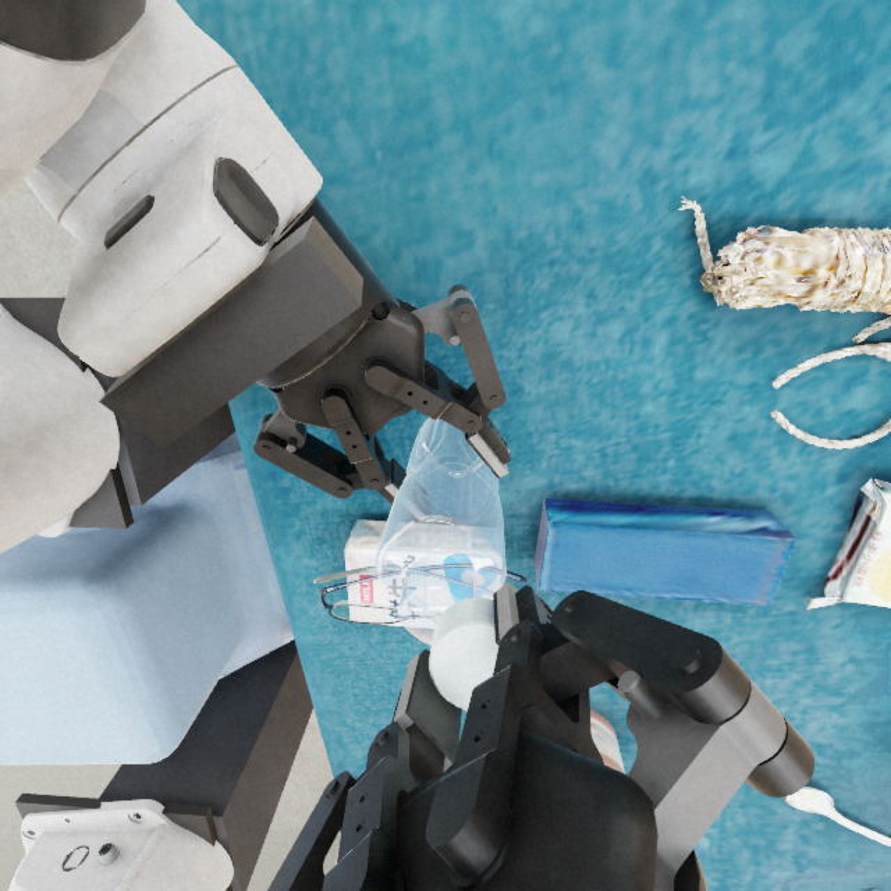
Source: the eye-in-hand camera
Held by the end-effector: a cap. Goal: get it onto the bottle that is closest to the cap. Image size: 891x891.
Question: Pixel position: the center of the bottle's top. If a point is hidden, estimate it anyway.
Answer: [434, 617]
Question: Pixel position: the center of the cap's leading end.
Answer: [480, 640]
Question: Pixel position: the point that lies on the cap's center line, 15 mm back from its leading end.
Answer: [479, 663]
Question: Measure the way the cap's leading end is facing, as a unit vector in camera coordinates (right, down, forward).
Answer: [0.08, -0.16, 0.98]
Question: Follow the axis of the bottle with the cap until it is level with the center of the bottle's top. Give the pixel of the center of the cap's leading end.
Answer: [480, 630]
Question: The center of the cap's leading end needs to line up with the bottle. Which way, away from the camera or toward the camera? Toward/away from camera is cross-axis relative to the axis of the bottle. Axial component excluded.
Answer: Toward
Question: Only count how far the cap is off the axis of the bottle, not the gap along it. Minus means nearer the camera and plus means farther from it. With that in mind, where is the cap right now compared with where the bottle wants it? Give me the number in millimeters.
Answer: +3.9 mm
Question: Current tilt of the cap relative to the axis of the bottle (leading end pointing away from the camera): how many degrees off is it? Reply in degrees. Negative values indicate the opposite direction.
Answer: 13
